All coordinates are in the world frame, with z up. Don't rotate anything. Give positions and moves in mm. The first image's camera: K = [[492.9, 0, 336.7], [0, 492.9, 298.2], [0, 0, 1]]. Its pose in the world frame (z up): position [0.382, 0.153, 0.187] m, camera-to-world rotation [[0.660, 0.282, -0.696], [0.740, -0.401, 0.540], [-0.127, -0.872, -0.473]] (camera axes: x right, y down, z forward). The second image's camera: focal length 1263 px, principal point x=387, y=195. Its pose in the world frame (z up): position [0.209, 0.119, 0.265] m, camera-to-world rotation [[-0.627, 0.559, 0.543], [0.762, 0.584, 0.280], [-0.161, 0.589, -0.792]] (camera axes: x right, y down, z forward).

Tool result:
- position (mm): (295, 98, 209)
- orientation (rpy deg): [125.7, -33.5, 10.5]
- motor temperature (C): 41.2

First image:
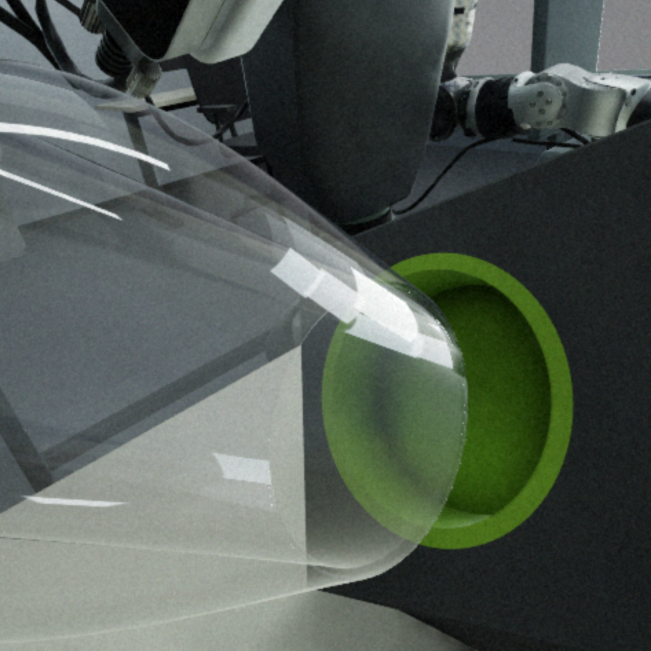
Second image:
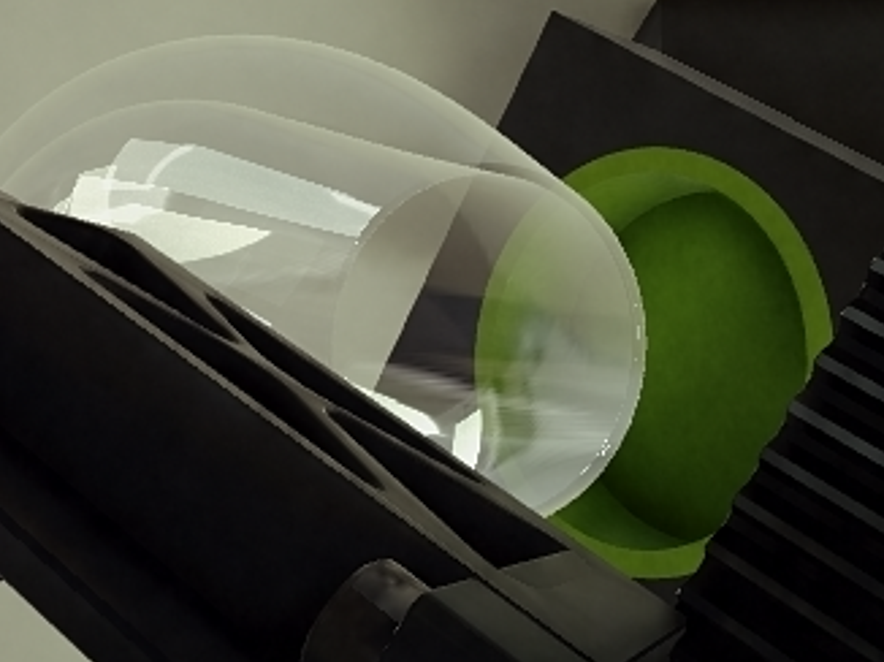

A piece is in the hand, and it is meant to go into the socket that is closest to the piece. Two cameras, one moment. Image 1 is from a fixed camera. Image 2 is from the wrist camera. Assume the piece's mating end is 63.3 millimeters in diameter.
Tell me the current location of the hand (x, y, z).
(295, 98, 209)
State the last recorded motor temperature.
41.2 C
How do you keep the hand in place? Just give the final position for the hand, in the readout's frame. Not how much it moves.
(295, 98, 209)
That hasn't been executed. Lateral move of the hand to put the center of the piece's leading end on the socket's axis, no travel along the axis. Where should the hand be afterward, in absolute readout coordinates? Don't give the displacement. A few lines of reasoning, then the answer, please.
Now at (295, 98, 209)
Move by (-6, 2, 3)
x: 295 - 6 = 289
y: 98 + 2 = 100
z: 209 + 3 = 212
So: (289, 100, 212)
